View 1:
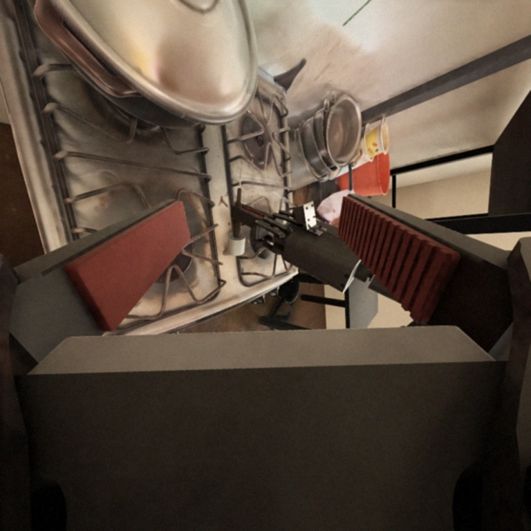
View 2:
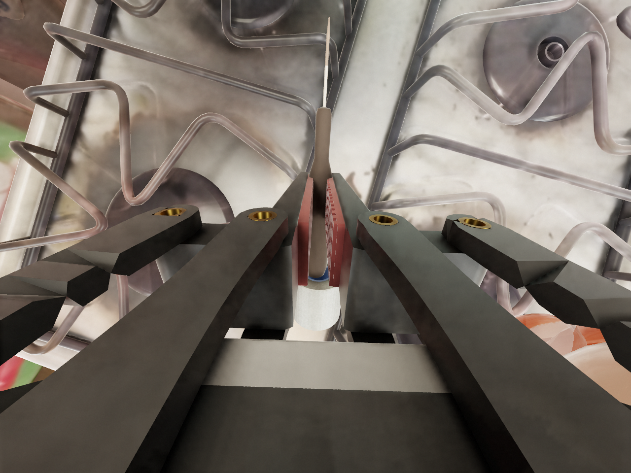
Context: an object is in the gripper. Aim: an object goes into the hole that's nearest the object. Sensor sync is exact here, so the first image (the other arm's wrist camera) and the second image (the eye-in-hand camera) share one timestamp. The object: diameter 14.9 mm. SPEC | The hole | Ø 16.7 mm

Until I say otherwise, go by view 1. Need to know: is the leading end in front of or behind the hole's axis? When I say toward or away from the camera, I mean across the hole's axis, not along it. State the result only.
In front
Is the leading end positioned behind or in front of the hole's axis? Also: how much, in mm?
2.6 mm in front
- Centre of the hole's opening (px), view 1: (236, 235)
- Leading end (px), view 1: (236, 236)
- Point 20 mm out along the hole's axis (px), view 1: (237, 226)
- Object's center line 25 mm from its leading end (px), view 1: (237, 225)
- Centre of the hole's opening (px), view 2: (318, 272)
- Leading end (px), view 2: (315, 273)
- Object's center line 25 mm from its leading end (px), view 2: (317, 240)
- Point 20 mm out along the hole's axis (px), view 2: (319, 246)
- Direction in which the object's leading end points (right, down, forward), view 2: [-0.04, 0.87, 0.49]
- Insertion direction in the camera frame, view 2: [-0.04, 0.88, 0.48]
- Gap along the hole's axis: 0.3 mm
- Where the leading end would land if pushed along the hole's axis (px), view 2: (315, 273)
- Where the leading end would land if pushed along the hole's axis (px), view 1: (236, 236)
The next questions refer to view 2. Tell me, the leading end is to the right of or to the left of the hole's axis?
Left
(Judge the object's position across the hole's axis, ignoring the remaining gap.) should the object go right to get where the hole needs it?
yes
